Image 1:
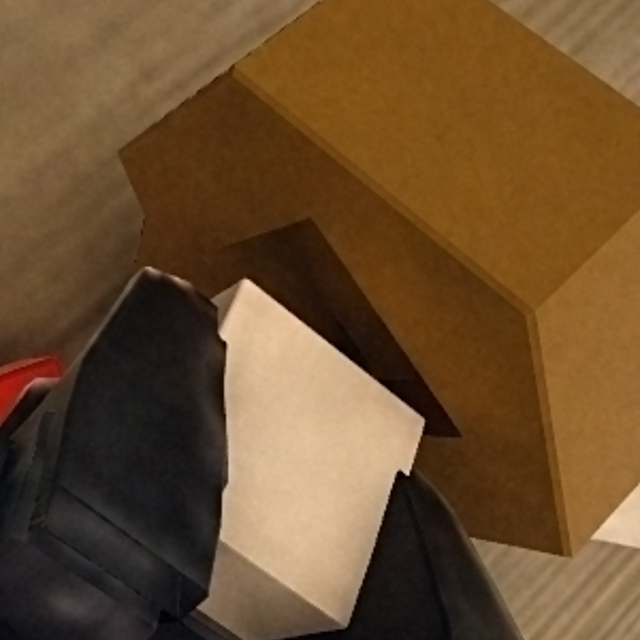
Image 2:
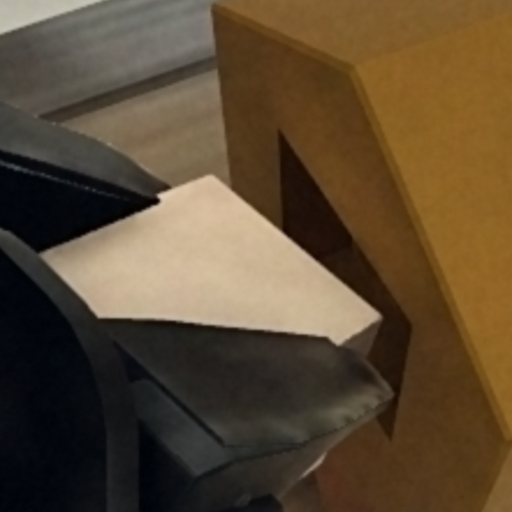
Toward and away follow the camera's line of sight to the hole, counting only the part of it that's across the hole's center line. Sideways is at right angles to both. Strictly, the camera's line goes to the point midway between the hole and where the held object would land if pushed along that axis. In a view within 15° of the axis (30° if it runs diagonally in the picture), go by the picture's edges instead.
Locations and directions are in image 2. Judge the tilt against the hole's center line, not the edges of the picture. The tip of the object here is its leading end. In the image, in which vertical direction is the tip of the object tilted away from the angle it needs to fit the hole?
Up
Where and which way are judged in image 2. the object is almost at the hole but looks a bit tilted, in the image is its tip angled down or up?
its tip is angled up.
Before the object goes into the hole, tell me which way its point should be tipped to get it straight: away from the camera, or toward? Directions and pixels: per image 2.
Toward
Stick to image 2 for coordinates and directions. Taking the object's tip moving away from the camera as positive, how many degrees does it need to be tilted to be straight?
-25°
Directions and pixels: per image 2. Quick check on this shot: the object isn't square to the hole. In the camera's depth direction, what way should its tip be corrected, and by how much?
Toward the camera, 25°
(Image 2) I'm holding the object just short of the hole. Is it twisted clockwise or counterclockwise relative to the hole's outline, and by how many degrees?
Counterclockwise, 3 degrees.
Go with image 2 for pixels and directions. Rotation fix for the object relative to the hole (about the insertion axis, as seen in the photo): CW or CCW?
CW
